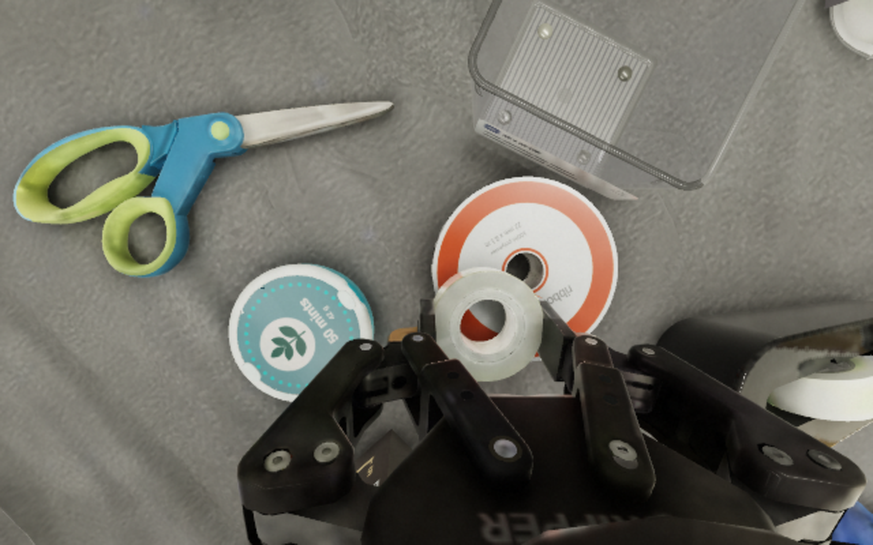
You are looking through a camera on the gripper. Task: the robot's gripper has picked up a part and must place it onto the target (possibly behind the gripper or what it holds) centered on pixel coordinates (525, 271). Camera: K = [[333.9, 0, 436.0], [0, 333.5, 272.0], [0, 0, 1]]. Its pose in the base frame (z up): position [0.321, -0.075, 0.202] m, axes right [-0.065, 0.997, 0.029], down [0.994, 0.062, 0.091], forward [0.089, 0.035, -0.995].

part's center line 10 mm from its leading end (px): (487,320)
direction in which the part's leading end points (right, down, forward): [-0.04, -0.11, 0.99]
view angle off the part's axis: 17°
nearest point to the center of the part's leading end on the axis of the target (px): (528,272)
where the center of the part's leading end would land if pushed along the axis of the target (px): (482,313)
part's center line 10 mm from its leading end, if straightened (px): (487,320)

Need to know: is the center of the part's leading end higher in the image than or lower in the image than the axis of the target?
lower

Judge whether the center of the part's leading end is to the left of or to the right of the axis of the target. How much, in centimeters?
2.27 cm left

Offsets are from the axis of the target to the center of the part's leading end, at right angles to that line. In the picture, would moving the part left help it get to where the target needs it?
No

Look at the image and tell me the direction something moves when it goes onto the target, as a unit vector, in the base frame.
[0.00, 0.00, -1.00]

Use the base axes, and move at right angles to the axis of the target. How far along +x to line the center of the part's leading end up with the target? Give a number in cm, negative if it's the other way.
-2.40

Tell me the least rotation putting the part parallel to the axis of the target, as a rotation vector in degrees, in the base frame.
[0, -1, 0]

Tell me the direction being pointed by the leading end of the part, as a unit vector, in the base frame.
[-0.02, -0.01, -1.00]
